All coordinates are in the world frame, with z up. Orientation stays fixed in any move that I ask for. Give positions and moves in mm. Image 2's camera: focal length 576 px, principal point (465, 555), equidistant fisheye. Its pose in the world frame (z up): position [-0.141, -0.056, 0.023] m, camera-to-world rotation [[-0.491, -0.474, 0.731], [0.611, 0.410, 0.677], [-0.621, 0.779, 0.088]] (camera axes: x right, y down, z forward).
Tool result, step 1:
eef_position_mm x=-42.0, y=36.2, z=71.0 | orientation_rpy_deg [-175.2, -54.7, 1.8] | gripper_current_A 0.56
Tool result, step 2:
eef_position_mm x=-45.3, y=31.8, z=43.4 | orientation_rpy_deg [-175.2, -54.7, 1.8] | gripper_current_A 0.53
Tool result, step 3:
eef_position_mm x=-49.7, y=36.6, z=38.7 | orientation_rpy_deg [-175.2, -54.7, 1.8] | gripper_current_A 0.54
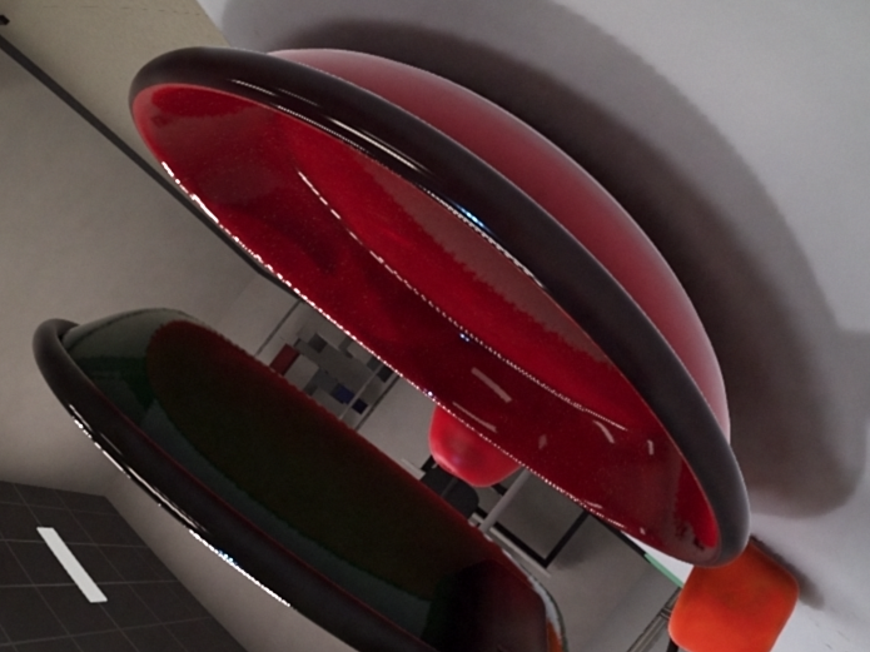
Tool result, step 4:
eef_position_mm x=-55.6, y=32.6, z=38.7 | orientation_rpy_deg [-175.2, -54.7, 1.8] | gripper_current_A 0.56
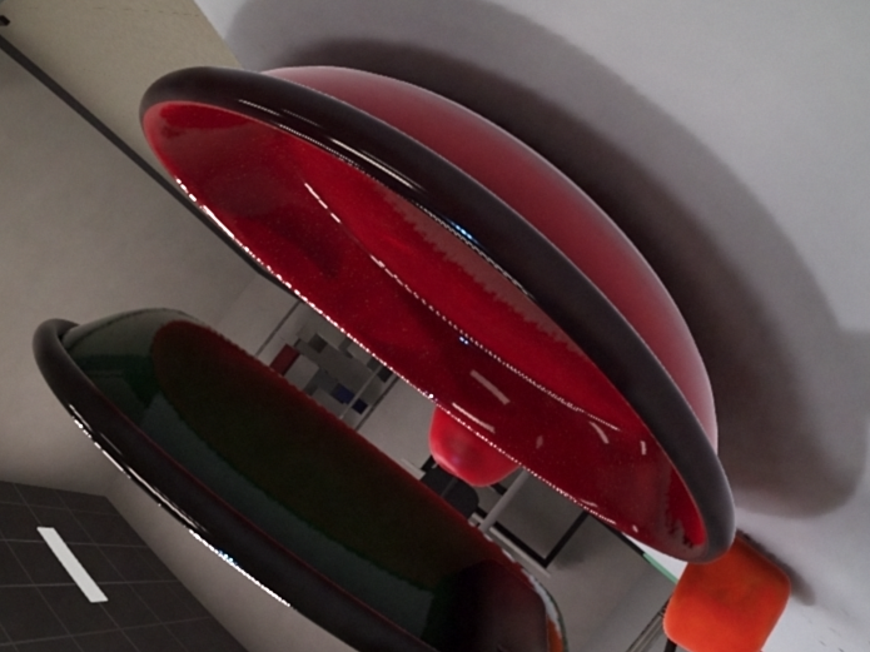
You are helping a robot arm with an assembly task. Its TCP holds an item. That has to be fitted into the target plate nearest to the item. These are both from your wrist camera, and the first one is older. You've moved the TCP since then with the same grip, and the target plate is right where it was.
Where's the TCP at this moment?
x=-55.6, y=32.6, z=38.7
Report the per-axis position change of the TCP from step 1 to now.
x=-13.6, y=-3.6, z=-32.3
